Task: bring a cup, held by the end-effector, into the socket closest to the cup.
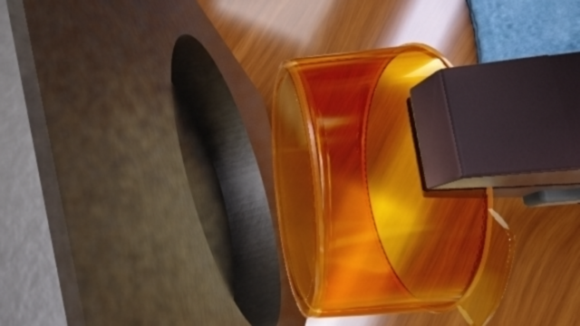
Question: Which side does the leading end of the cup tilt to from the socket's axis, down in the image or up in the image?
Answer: Up
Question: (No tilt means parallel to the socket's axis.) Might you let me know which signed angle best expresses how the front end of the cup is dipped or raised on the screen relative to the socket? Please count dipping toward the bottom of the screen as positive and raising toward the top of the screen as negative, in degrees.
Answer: -11°
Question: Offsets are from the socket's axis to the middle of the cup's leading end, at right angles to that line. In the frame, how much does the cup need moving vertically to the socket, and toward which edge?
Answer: 6.4 mm, toward the top edge
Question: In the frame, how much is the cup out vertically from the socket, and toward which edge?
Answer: 6.4 mm, toward the bottom edge
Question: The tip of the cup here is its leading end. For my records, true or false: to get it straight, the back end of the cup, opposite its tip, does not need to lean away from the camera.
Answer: True
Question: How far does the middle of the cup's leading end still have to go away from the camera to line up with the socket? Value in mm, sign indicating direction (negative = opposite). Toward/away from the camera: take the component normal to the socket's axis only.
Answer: -8.3
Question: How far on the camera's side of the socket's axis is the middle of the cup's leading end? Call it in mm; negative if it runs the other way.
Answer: -8.3
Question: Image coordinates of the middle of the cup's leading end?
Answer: (288, 187)
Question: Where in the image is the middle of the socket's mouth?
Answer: (238, 180)
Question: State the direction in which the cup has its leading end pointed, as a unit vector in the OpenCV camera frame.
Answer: [-0.98, 0.08, -0.16]
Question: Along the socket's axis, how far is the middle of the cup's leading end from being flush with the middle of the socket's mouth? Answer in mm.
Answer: 13.0 mm
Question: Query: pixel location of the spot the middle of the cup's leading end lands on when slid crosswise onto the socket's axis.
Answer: (279, 168)
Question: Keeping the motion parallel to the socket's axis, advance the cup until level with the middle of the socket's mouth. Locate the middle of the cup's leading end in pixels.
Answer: (249, 198)
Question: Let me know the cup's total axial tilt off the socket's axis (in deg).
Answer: 18°
